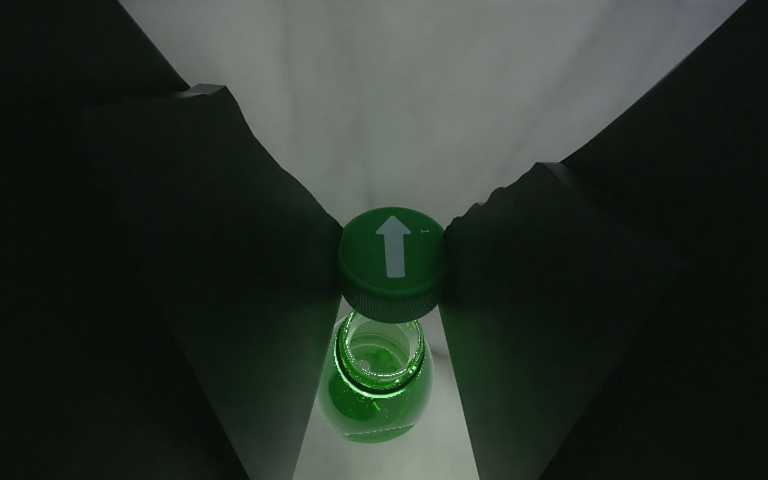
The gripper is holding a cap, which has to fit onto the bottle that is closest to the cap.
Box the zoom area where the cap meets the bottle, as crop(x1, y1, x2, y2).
crop(260, 160, 540, 440)
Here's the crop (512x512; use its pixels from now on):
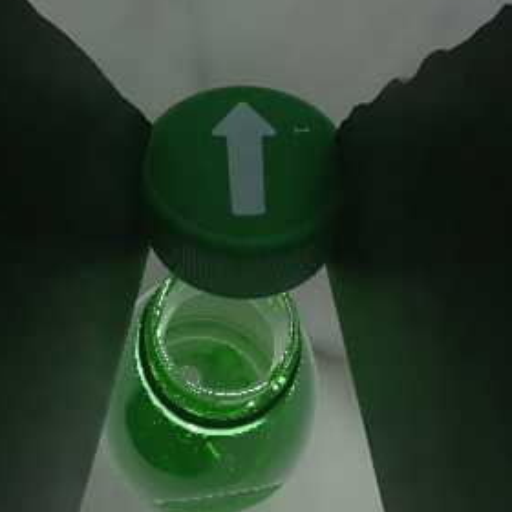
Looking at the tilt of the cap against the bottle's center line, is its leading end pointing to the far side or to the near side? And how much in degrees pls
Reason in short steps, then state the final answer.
If it were straight, the cap would be seen about 26° from end-on
It's seen about 35° from end-on
Its tail end leans 35 - 26 = 9° to the far side, so its leading end points to the near side
So: 9° to the near side
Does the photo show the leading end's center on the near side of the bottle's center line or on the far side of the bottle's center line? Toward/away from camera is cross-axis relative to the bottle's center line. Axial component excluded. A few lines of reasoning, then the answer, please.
Leading end at (242, 208), bottle at (225, 320)
Gap along the axis ≈ 19.1 mm
Pushed straight on, it lands at (231, 254)
Its miss has a component of 65.9 px to the far side
Scale that way ≈ 5.59 px/mm
Offset = 65.9 / 5.59 = 11.8 mm
So: Far side
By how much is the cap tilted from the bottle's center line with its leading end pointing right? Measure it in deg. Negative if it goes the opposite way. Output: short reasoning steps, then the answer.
Leading end at (242, 208)
10 mm back along its center line: (244, 167)
If it were straight, that would be at (250, 177)
The difference has a component of 7.9 px left
At about 7.28 px/mm, that's 7.9 / 7.28 = 1.1 mm
Its tail end leans asin(1.1 / 10) = 6° that way, so its leading end points right
So: 6
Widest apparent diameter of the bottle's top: 150 px
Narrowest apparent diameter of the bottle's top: 144 px
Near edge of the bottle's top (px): (205, 398)
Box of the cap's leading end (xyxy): [143, 135, 341, 300]
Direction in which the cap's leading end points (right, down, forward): [-0.01, 0.66, 0.75]
